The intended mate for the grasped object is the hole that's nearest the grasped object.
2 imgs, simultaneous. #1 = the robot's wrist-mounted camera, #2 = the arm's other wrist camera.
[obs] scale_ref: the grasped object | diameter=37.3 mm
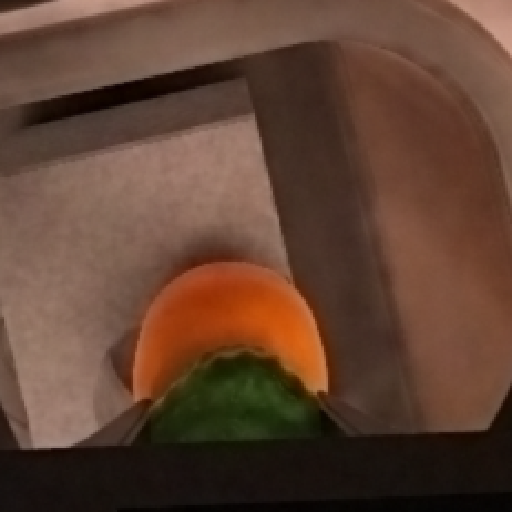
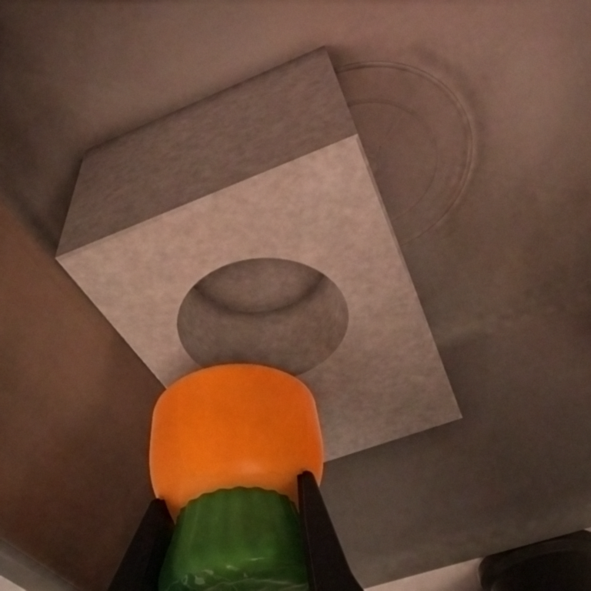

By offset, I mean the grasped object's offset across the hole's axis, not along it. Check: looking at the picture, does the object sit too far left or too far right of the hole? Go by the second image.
Too far left
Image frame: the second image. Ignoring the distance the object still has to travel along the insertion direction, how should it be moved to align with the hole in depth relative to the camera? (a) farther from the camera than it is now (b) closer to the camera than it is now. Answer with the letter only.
b
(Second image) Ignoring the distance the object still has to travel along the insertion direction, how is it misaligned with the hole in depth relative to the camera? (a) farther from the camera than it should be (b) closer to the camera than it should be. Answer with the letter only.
a
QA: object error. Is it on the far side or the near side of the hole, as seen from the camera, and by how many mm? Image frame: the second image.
Far side, 17 mm
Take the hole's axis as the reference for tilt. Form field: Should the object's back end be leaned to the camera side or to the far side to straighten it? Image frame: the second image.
The back end should be leaned 4° to the camera side.
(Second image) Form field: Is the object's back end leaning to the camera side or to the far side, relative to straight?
The back end leans 4° to the far side.
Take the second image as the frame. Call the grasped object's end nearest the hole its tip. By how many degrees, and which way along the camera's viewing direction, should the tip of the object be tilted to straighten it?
4° away from the camera
